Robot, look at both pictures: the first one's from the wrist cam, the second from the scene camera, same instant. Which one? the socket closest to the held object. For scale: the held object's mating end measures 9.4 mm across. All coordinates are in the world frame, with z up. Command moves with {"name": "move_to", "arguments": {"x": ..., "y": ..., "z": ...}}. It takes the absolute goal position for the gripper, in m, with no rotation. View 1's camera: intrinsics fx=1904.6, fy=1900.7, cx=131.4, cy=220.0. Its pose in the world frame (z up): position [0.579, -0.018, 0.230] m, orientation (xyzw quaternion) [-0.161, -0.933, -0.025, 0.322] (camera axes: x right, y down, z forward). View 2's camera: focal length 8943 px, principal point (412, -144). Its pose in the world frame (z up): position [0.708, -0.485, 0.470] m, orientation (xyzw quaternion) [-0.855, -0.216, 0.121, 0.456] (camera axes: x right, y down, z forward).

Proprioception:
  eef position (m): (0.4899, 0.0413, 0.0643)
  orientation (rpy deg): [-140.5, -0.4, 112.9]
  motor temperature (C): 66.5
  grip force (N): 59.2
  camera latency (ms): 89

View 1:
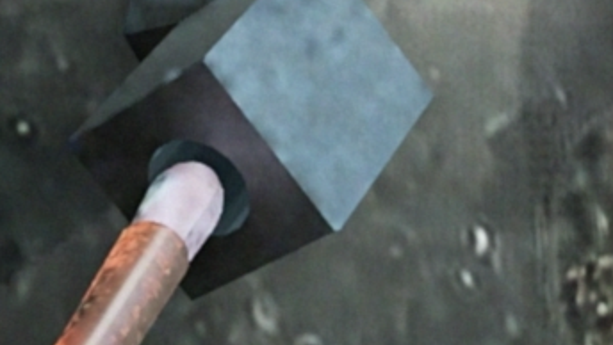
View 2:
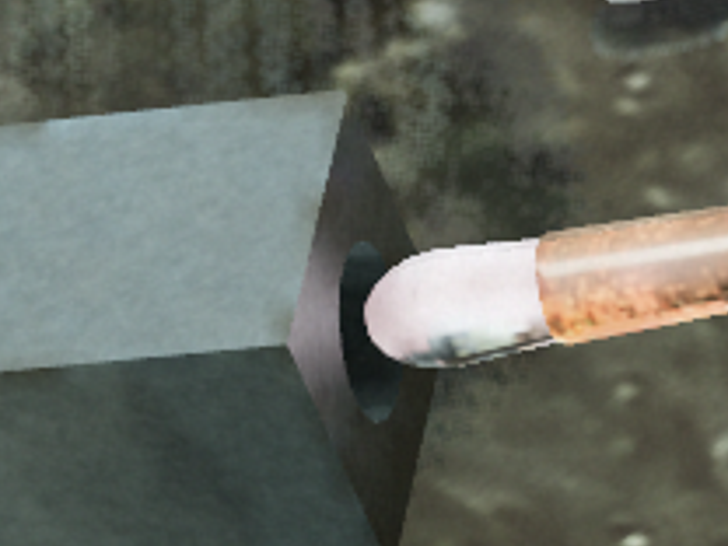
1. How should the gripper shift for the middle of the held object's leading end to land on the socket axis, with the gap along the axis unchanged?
{"name": "move_to", "arguments": {"x": 0.4899, "y": 0.0435, "z": 0.0620}}
